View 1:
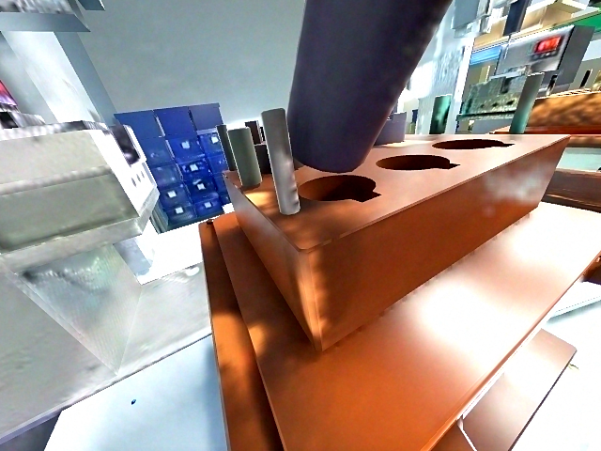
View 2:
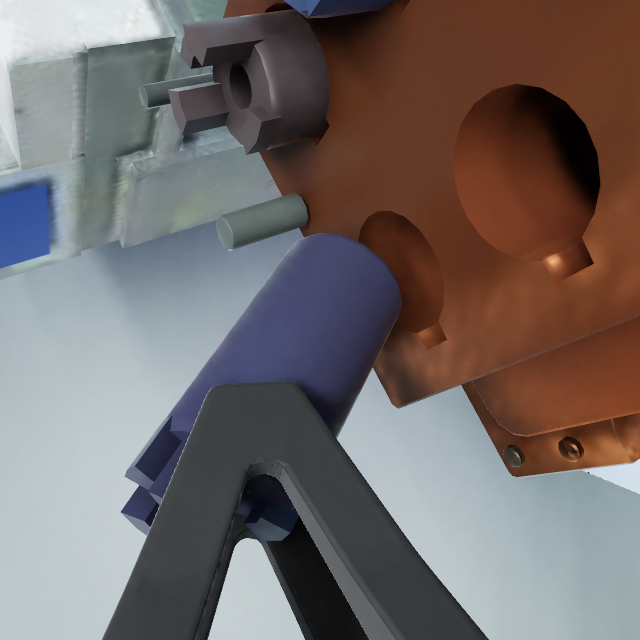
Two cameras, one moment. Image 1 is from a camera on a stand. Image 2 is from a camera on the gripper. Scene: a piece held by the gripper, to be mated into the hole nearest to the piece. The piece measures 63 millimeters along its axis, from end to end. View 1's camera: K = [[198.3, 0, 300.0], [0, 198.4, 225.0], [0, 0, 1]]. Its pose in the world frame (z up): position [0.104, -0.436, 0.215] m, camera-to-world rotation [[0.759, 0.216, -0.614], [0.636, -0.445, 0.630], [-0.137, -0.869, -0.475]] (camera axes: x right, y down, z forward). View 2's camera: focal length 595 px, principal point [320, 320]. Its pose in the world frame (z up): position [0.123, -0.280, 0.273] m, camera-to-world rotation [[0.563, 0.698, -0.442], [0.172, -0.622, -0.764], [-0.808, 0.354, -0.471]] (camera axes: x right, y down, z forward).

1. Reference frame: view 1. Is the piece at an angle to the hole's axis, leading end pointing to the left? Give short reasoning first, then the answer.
Leading end at [322, 149]
30 mm back along its center line: [362, 36]
If it were straight, that would be at [313, 37]
The difference has a component of 46.9 px to the right
At about 3.98 px/mm, that's 46.9 / 3.98 = 11.8 mm
Its rear end leans asin(11.8 / 30) = 23° that way, so its leading end points to the left
Final answer: Yes
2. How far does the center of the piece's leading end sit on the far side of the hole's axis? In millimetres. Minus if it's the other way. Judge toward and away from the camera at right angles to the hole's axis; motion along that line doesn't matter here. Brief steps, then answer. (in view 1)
View 1: leading end at [322, 149], hole at [338, 187]
View 2: leading end at [341, 283], hole at [402, 280]
Let g be the gap along the axis, d the offset away from view 1's camera, and s the offset to the right in view 1
s ≈ -4.8 mm
In view 1 it looks 13.5 mm out along the axis: 0.95 g + 0.32 d + 0.01 s = 13.5
In view 2 it looks -4.8 mm across the axis (down is positive): -0.9 d + 0.44 s = -4.8
Solving: g = 13.3 mm, d = 3.0 mm
Final answer: +3.0
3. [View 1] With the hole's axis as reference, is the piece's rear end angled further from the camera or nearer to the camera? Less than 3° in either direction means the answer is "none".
Nearer
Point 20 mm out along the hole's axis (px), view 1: [335, 126]
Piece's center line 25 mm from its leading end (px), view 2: [291, 366]
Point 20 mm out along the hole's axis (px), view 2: [332, 311]
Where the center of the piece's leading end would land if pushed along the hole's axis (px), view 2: [386, 264]
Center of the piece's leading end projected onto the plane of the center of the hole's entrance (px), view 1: [325, 185]
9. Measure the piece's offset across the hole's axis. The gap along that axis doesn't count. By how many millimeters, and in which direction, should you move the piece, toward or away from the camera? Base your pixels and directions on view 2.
3.0 mm toward the camera
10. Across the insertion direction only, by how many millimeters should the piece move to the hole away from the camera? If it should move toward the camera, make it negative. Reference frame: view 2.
-3.0 mm
